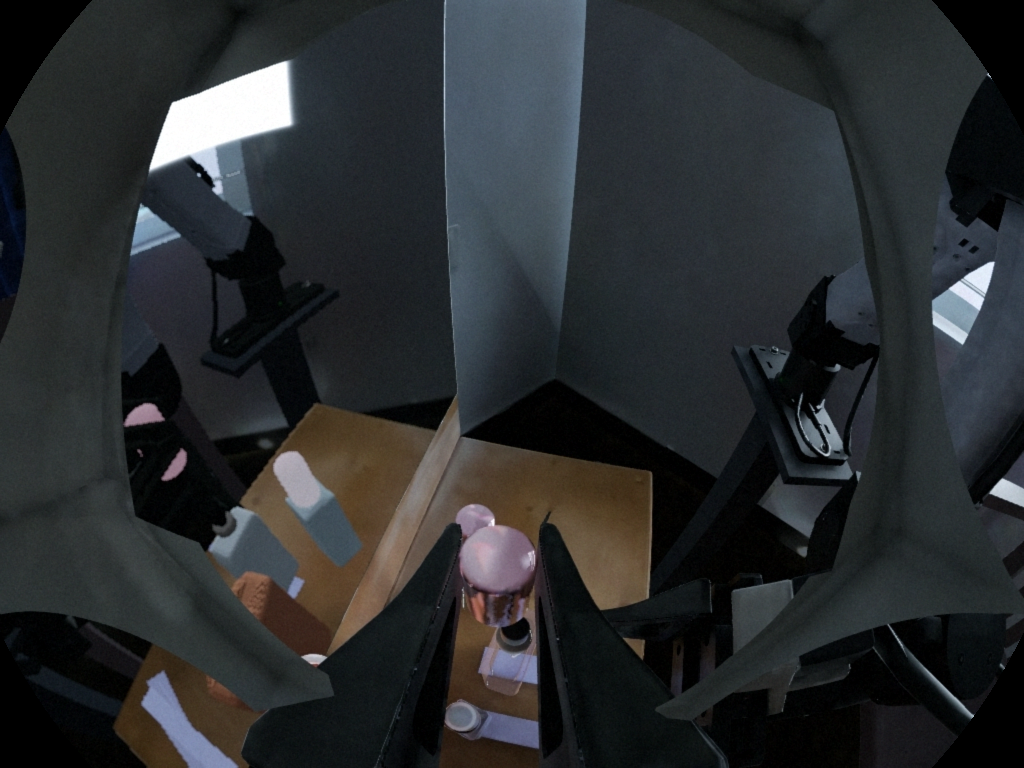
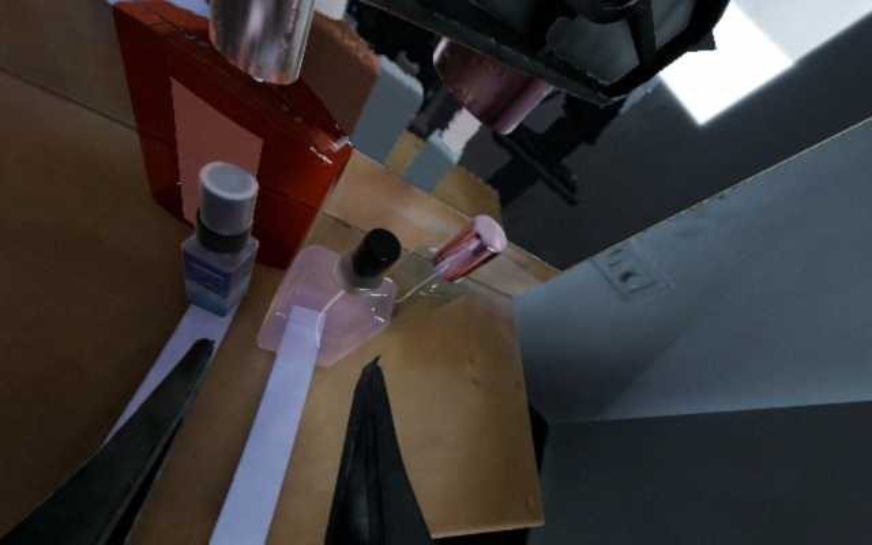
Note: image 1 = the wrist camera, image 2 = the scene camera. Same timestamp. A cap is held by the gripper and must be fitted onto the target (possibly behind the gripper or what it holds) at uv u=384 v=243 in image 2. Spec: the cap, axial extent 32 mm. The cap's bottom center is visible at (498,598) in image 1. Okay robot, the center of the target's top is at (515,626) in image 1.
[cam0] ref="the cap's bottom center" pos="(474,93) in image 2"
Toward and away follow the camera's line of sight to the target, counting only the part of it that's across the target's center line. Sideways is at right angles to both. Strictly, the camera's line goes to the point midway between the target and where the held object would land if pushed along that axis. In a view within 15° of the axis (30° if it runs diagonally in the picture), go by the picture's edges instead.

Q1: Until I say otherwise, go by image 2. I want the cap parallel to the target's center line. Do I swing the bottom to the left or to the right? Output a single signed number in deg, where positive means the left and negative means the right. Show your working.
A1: Bottom at (474,93)
10 mm back along its center line: (517,37)
If it were straight, that would be at (517,37)
The difference has a component of 0.4 px to the left
At about 6.75 px/mm, that's 0.4 / 6.75 = 0.1 mm
Its top leans asin(0.1 / 10) = 1° that way, so its bottom points to the right
Answer: +1
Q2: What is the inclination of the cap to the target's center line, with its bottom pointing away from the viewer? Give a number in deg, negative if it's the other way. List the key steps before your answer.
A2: If it were straight, the cap would be seen about 75° from end-on
It's seen about 75° from end-on
Its top leans 75 - 75 = 0°
Answer: 0
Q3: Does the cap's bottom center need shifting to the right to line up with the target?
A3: Yes
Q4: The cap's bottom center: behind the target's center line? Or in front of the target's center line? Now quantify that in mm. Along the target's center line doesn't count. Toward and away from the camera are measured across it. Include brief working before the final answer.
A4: Image 2: bottom at (474,93), target at (384,243)
Image 1: bottom at (498,598), target at (515,626)
Let g be the gap along the axis, d the offset away from image 2's camera, and s the offset to the right in image 2
s ≈ -5.6 mm
In image 2 it looks 31.4 mm out along the axis: 0.69 g + 0.73 d + 0.04 s = 31.4
In image 1 it looks -6.3 mm across the axis (right is positive): -0.9 d + 0.44 s = -6.3
Solving: g = 41.3 mm, d = 4.3 mm
Answer: Behind, 4.3 mm
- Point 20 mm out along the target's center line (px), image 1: (517,612)
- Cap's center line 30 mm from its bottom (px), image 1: (498,557)
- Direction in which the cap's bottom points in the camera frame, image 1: [-0.03, 0.77, 0.63]
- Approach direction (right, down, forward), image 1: [-0.03, 0.78, 0.63]
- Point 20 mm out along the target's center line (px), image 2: (424,199)
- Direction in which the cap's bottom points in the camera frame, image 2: [-0.58, 0.44, 0.69]
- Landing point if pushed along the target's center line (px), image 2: (375,222)
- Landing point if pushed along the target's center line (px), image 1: (498,632)
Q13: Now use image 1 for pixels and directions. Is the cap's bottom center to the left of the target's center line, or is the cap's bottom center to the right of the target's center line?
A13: Left
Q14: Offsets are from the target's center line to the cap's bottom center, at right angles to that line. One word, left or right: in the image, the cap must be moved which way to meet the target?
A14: right
